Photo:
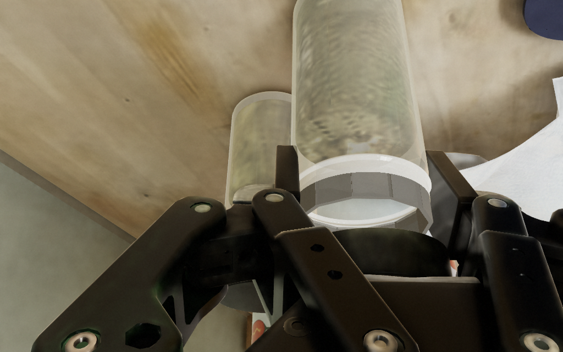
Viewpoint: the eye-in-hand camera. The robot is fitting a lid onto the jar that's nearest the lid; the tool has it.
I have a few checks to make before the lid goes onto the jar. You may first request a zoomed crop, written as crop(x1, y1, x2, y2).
crop(220, 82, 490, 352)
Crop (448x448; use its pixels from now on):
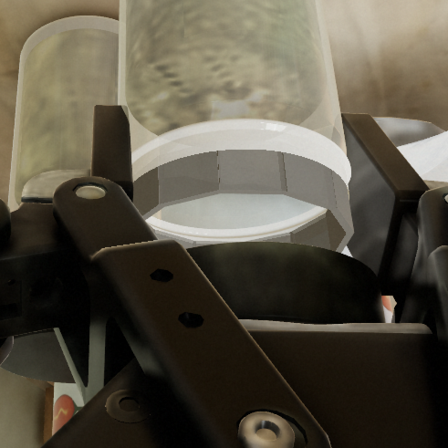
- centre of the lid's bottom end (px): x=240, y=296
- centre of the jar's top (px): x=234, y=244
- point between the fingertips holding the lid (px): x=224, y=147
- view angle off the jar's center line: 65°
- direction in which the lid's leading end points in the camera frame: [0.02, -0.86, 0.51]
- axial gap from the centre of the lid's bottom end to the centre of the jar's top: 10.0 mm
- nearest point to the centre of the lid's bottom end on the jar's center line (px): x=239, y=293
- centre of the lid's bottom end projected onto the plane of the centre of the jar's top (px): x=236, y=248
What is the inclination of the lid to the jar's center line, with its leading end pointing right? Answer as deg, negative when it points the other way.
1
